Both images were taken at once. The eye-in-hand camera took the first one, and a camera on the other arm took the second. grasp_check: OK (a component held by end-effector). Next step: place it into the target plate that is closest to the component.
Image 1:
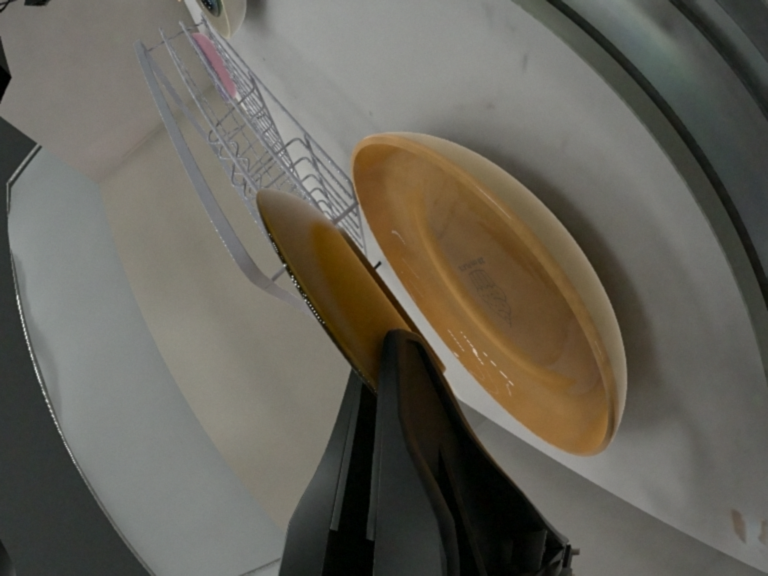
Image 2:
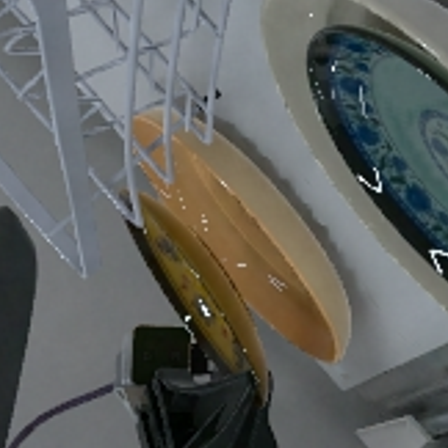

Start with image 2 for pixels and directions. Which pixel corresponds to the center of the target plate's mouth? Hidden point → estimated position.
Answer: [229, 242]
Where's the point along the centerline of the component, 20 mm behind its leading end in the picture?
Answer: [188, 299]
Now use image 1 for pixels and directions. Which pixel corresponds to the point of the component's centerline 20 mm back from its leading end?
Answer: [360, 322]
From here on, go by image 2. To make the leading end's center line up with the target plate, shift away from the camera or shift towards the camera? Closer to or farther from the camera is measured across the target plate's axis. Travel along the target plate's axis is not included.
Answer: Away
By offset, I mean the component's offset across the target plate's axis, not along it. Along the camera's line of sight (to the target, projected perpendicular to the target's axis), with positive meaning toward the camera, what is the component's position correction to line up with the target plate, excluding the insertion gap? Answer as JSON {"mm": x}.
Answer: {"mm": -27}
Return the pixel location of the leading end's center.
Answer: [217, 280]
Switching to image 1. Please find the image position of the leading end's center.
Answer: [394, 297]
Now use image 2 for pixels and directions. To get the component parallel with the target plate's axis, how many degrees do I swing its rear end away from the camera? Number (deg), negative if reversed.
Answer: 0
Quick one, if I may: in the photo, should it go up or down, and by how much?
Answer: Up, 13 mm
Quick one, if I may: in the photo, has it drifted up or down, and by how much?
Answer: Down, 13 mm
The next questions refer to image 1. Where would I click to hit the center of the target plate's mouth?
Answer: [460, 313]
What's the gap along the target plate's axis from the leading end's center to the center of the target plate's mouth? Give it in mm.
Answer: 25 mm
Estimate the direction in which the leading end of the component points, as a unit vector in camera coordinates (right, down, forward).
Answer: [0.81, -0.59, 0.00]
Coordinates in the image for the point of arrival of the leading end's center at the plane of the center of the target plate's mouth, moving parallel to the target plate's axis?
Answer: [435, 267]
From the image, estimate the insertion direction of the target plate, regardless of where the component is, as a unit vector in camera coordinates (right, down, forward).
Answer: [0.80, -0.58, 0.12]
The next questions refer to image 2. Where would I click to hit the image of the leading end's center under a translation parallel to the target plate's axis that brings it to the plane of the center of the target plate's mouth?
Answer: [250, 252]
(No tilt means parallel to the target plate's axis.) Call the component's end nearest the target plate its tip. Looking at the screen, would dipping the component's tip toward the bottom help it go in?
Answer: No
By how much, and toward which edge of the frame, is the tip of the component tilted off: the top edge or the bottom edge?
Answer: 7° toward the bottom edge
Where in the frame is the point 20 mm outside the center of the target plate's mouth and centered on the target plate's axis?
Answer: [204, 263]
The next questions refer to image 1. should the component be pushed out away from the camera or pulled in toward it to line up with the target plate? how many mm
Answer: pushed out away from the camera, 15 mm
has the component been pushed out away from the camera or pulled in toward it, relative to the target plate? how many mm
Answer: pulled in toward the camera, 15 mm
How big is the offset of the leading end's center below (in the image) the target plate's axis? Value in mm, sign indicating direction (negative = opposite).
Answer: -26
